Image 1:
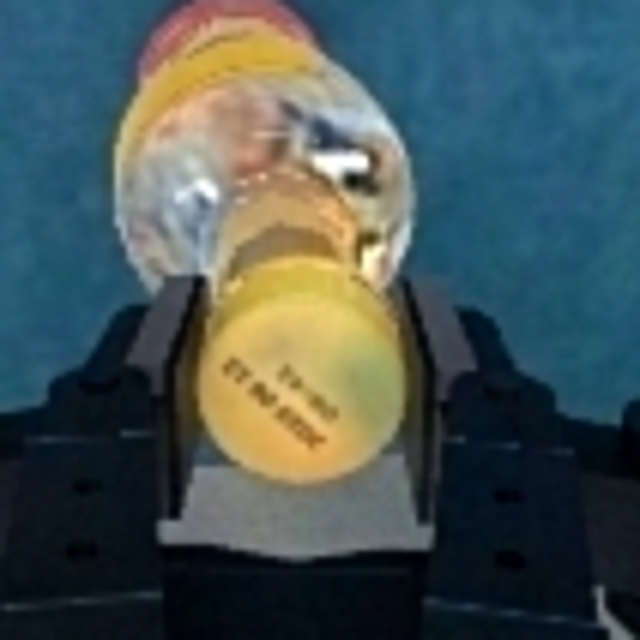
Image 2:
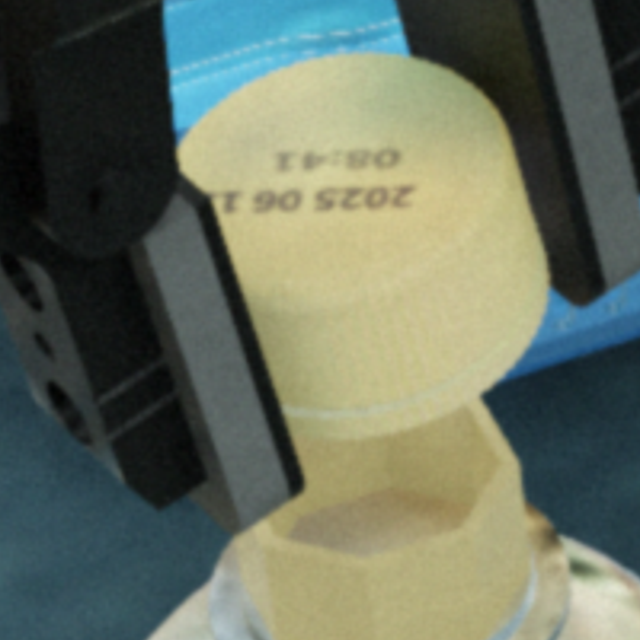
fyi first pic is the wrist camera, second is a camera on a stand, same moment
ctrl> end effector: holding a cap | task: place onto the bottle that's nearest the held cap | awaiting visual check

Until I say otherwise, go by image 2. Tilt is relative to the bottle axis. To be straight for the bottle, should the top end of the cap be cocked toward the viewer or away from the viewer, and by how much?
Away from the viewer, 3°
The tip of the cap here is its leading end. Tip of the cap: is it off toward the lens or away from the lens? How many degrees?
Away from the lens, 3°
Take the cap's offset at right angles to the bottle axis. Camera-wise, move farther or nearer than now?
Farther
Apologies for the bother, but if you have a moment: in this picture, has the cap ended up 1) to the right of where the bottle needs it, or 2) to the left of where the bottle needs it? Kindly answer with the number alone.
1
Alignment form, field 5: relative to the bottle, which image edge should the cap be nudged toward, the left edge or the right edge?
Left edge
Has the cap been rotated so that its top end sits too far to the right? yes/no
no
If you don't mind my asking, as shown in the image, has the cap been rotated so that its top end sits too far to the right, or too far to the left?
Its top end sits 6° too far to the left.
